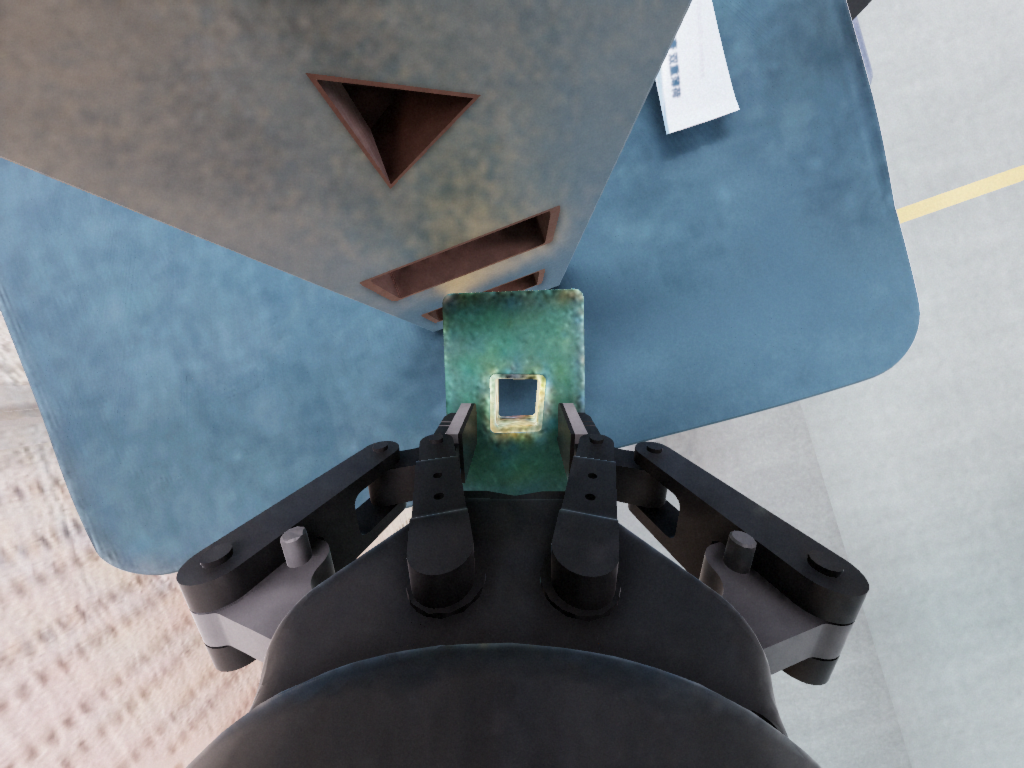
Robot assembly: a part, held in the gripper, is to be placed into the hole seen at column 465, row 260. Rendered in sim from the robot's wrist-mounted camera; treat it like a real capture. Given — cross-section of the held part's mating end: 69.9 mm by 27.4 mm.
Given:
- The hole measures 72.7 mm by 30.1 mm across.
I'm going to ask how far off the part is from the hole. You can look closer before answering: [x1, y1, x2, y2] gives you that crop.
[230, 110, 700, 580]
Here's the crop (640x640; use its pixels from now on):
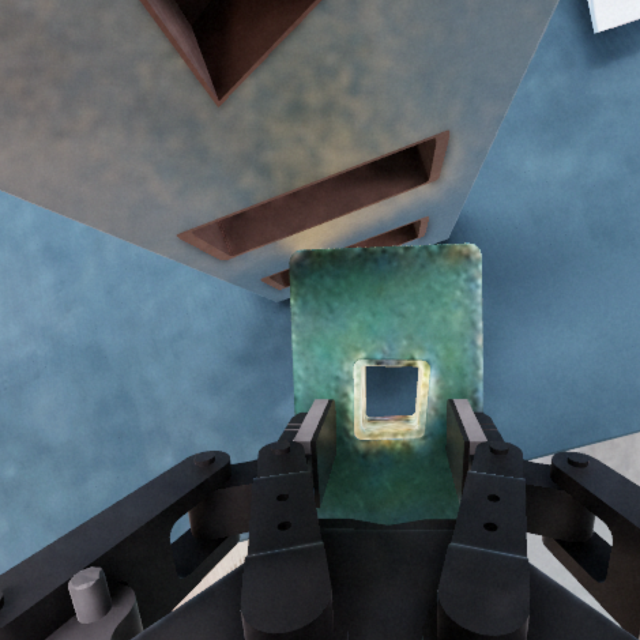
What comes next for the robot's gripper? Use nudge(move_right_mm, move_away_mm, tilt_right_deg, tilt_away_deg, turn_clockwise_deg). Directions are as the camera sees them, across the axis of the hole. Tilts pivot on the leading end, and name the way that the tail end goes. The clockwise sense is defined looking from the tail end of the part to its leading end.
nudge(-15.5, -33.2, 19, -5, 1)
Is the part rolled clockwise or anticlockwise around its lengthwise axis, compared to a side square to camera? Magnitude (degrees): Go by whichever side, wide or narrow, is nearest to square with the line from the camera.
anticlockwise, 1°
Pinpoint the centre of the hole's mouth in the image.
(321, 204)
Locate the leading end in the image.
(385, 250)
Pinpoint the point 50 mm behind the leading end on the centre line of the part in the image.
(389, 378)
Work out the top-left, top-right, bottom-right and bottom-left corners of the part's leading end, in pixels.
(292, 247), (479, 241), (466, 253), (308, 257)
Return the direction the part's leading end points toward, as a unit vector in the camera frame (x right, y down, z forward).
[-0.02, -0.99, -0.14]
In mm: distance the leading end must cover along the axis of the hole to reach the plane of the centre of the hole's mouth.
12 mm
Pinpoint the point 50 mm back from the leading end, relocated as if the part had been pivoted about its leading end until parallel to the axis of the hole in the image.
(429, 372)
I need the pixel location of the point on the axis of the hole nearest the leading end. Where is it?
(335, 243)
